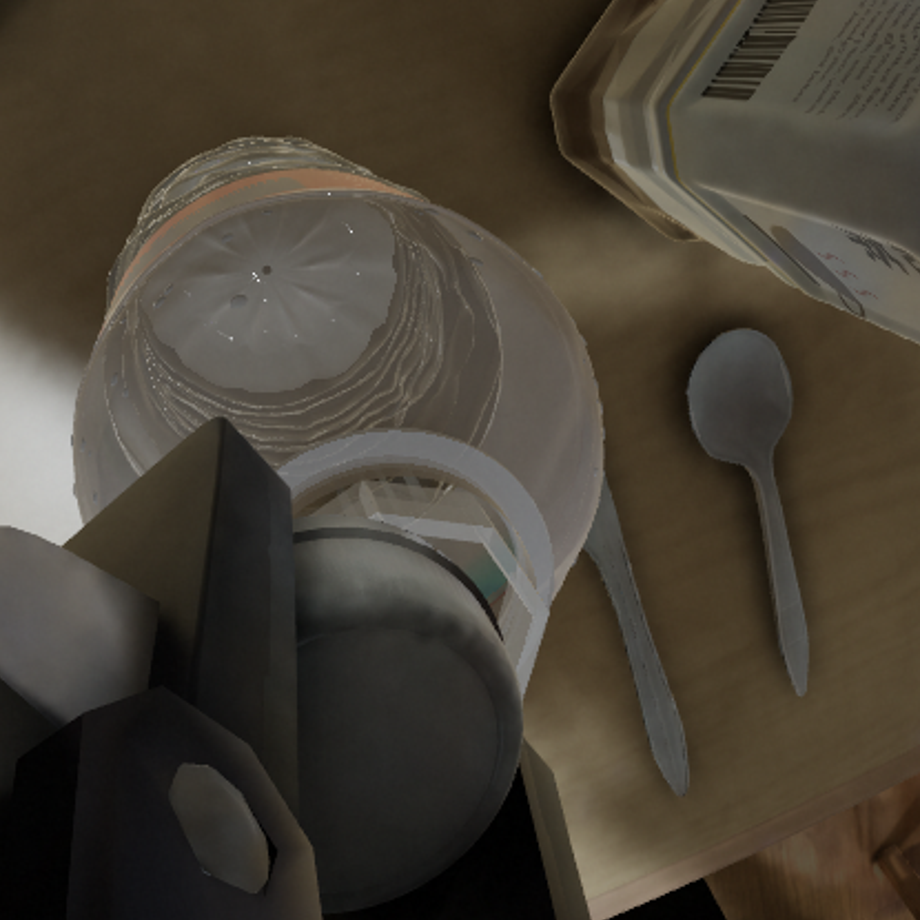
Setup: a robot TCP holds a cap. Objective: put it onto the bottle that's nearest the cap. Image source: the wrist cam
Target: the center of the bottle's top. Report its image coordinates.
(405, 648)
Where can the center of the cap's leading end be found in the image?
(312, 698)
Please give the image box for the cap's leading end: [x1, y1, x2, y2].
[119, 514, 492, 858]
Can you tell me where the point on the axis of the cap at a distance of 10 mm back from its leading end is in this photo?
(349, 760)
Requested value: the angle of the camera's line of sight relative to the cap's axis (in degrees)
30°
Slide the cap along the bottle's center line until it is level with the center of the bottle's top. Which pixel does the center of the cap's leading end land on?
(306, 664)
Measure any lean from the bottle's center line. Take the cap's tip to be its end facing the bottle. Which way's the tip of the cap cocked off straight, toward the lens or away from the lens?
Away
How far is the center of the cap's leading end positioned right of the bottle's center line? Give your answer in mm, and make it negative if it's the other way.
-8
